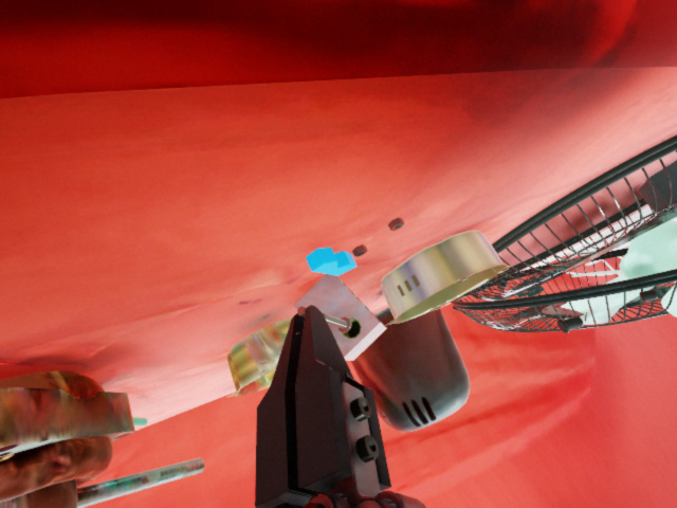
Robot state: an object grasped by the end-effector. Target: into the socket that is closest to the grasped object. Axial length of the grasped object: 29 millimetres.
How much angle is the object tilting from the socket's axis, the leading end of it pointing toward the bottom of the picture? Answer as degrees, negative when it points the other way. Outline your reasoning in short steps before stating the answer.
Leading end at [347, 325]
20 mm back along its center line: [316, 315]
If it were straight, that would be at [336, 321]
The difference has a component of 6.2 px toward the top of the picture
At about 2.75 px/mm, that's 6.2 / 2.75 = 2.3 mm
Its tail end leans asin(2.3 / 20) = 7° that way, so its leading end points toward the bottom of the picture
So: 7

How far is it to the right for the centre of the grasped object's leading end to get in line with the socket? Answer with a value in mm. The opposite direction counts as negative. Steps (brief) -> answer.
Leading end at [347, 325], socket at [350, 328]
Gap along the axis ≈ 23.5 mm
Pushed straight in, it lands at [356, 330]
Its miss has a component of 5.9 px to the right
Scale that way ≈ 2.1 px/mm
Offset = 5.9 / 2.1 = 2.8 mm
So: -2.8

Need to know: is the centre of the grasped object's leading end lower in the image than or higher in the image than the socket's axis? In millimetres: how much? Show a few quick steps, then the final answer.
Leading end at [347, 325], socket at [350, 328]
Gap along the axis ≈ 23.5 mm
Pushed straight in, it lands at [356, 330]
Its miss has a component of 2.1 px toward the bottom of the picture
Scale that way ≈ 2.16 px/mm
Offset = 2.1 / 2.16 = 1.0 mm
So: Lower, 1.0 mm

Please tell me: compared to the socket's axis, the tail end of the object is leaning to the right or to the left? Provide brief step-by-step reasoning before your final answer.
Leading end at [347, 325]
20 mm back along its center line: [316, 315]
If it were straight, that would be at [336, 321]
The difference has a component of 21.6 px to the left
At about 2.65 px/mm, that's 21.6 / 2.65 = 8.2 mm
Its tail end leans asin(8.2 / 20) = 24° that way, so its leading end points to the right
So: Left

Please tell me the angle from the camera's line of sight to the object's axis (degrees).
37°

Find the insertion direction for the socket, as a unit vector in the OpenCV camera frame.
[0.21, 0.26, 0.94]

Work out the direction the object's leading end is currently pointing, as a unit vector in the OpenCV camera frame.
[0.59, 0.32, 0.74]
